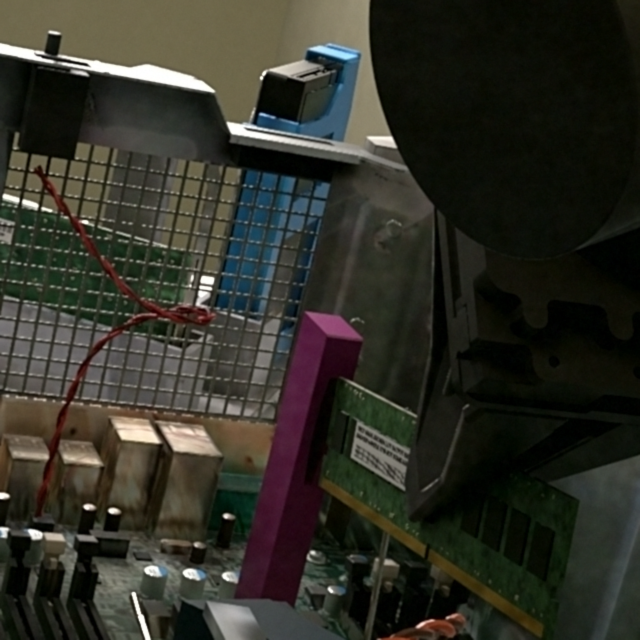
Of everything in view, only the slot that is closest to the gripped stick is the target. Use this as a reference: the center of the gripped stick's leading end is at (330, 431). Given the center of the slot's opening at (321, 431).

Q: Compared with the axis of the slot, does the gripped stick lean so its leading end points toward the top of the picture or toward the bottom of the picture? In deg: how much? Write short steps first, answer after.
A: Leading end at (330, 431)
50 mm back along its center line: (402, 475)
If it were straight, that would be at (394, 505)
The difference has a component of 28.2 px toward the top of the picture
At about 3.57 px/mm, that's 28.2 / 3.57 = 7.9 mm
Its tail end leans asin(7.9 / 50) = 9° that way, so its leading end points toward the bottom of the picture
=> Down, 9 deg
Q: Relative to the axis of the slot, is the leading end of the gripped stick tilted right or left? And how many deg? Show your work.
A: Leading end at (330, 431)
50 mm back along its center line: (402, 475)
If it were straight, that would be at (394, 505)
The difference has a component of 9.3 px right
At about 3.71 px/mm, that's 9.3 / 3.71 = 2.5 mm
Its tail end leans asin(2.5 / 50) = 3° that way, so its leading end points left
=> Left, 3 deg
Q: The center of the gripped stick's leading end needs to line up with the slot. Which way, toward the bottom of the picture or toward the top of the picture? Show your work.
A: Leading end at (330, 431), slot at (321, 431)
Gap along the axis ≈ 6.1 mm
Pushed straight in, it lands at (323, 423)
Its miss has a component of 8.5 px toward the top of the picture
Scale that way ≈ 3.25 px/mm
Offset = 8.5 / 3.25 = 2.6 mm
=> Down
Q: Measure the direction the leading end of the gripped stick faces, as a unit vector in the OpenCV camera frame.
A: [-0.36, -0.16, 0.92]
